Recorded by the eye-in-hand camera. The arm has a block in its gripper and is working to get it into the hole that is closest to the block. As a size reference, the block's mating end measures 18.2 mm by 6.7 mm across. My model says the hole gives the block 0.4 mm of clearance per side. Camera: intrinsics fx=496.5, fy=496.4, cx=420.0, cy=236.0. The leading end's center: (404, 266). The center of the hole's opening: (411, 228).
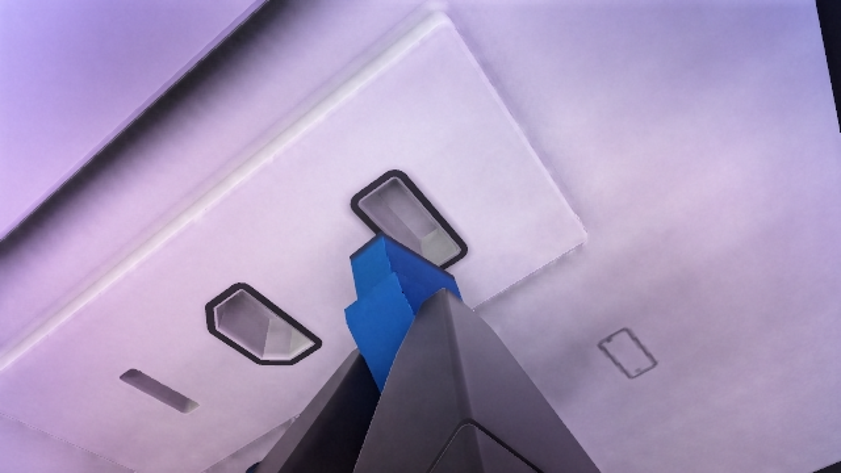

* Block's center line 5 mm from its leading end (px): (411, 291)
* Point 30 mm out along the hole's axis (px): (437, 359)
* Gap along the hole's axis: 10 mm
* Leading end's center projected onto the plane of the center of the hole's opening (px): (399, 232)
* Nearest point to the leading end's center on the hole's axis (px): (418, 263)
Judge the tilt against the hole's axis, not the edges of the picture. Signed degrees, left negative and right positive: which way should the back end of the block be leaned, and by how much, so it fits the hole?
-5°
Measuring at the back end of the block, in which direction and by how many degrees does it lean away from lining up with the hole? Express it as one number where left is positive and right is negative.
-5°
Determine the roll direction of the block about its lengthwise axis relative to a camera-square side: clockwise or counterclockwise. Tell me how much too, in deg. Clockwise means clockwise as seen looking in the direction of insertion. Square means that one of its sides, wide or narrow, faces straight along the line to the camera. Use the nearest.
Counterclockwise, 31 degrees
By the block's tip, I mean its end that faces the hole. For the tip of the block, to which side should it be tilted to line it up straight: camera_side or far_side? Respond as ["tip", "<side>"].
["tip", "far_side"]
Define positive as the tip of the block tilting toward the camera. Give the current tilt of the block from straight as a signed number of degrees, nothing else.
13
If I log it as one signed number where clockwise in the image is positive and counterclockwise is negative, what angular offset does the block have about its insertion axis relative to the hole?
-7°
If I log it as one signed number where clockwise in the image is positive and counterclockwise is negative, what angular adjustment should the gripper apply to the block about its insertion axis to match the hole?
7°
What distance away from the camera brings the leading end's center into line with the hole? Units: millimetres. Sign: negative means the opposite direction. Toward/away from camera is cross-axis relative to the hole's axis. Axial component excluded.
0
